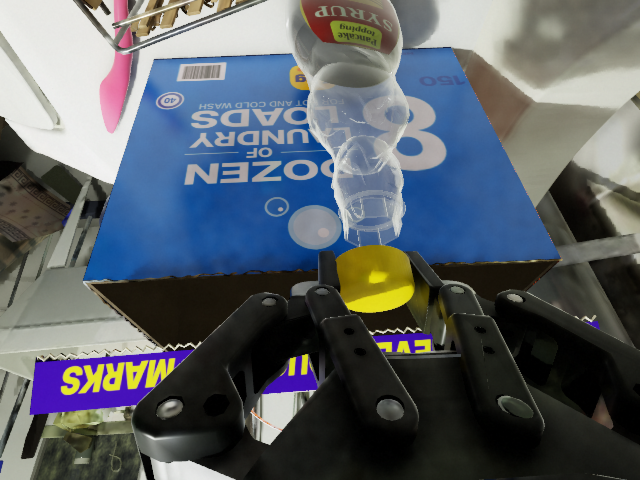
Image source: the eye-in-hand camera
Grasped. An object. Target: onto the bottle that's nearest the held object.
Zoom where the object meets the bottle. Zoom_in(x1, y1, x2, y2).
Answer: zoom_in(270, 170, 430, 330)
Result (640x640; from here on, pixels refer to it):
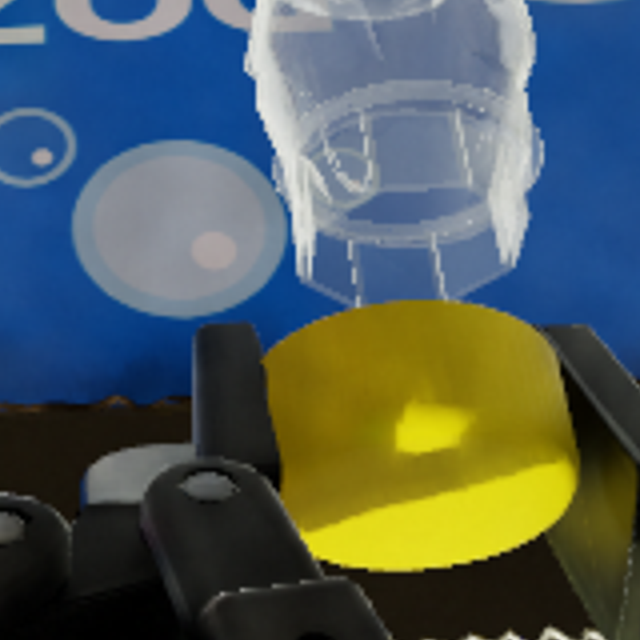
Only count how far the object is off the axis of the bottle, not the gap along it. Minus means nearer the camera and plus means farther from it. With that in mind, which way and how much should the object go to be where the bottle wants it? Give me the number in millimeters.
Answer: +9.4 mm
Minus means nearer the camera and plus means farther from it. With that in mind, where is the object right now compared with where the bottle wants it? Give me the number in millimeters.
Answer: -9.4 mm
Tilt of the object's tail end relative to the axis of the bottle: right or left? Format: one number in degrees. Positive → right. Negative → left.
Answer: -0.1
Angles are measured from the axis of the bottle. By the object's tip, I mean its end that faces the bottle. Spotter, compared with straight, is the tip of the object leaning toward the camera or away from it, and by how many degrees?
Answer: Away from the camera, 3.3°
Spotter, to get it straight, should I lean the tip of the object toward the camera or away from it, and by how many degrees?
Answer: Toward the camera, 3.3°
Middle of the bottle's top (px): x=411, y=250
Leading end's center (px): x=401, y=385
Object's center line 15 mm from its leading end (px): x=419, y=502
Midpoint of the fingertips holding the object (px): x=386, y=390
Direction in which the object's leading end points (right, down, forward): [-0.04, -0.80, 0.60]
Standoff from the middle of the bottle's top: 0.0242 m
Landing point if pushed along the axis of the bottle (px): x=375, y=213
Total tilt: 3.3°
